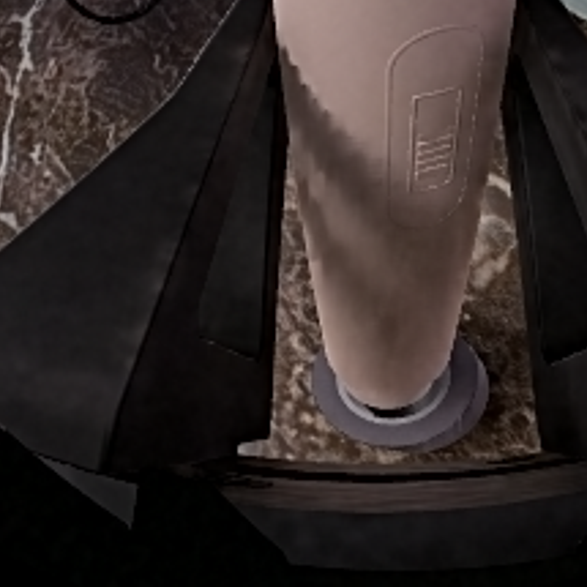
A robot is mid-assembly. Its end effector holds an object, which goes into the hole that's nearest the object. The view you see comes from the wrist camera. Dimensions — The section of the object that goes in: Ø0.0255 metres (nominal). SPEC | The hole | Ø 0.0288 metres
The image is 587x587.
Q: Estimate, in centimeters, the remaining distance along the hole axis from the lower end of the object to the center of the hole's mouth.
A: Can't tell exactly at this size: probably 0.00 to 2.00 cm. A closer look would settle it.
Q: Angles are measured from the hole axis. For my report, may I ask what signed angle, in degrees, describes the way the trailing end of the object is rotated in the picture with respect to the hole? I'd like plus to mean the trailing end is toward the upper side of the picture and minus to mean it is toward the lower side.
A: +12°
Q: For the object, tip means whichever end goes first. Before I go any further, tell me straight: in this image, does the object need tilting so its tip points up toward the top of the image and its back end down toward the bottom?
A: Yes
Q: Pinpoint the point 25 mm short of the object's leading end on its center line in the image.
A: (388, 340)
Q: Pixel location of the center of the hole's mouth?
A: (392, 376)
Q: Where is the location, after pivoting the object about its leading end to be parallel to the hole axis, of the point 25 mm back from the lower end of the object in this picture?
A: (365, 357)
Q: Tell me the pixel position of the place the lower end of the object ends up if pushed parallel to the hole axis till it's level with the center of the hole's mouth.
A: (392, 376)
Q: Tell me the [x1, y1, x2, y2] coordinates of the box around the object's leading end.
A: [341, 338, 434, 409]
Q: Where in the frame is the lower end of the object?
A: (387, 373)
